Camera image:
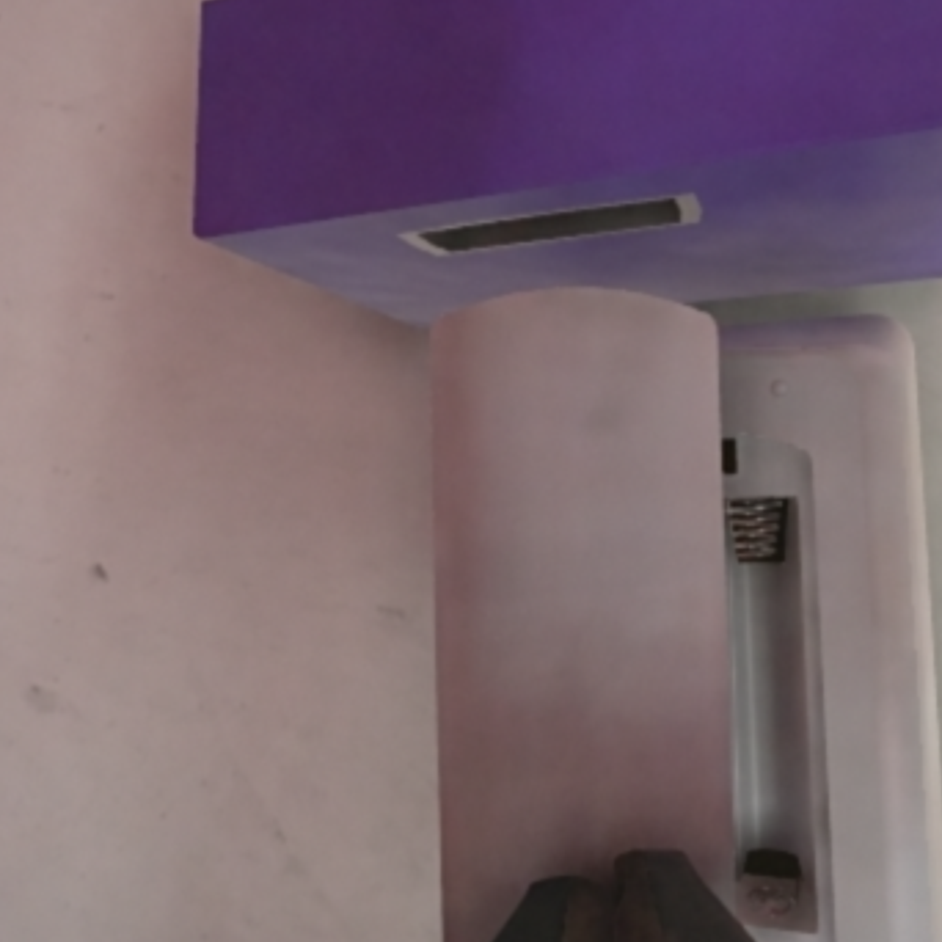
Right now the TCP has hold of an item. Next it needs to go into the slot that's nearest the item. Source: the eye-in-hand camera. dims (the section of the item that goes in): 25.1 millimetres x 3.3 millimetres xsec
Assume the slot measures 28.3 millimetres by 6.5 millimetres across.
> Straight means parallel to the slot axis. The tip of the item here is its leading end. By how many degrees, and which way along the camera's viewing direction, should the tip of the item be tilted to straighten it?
4° away from the camera

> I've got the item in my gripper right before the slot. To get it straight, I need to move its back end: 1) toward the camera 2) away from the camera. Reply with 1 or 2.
1
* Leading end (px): (574, 290)

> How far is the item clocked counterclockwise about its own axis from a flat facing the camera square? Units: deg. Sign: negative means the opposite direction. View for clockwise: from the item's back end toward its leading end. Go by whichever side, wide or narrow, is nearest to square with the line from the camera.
1
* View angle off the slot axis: 68 degrees

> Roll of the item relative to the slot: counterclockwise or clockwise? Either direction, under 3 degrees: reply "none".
Clockwise

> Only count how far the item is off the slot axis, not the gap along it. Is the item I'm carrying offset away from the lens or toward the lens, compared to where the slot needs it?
It's offset toward the lens.

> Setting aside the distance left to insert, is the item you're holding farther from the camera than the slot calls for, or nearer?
Nearer
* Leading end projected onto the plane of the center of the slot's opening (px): (572, 182)
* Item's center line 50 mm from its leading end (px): (589, 858)

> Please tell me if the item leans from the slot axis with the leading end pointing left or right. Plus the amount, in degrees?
Left, 1 degree

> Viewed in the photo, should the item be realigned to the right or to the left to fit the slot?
Left

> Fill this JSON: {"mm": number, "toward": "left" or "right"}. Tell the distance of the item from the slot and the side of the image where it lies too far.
{"mm": 2.3, "toward": "right"}
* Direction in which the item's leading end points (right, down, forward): [-0.03, -1.00, 0.02]
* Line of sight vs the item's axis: 77 degrees
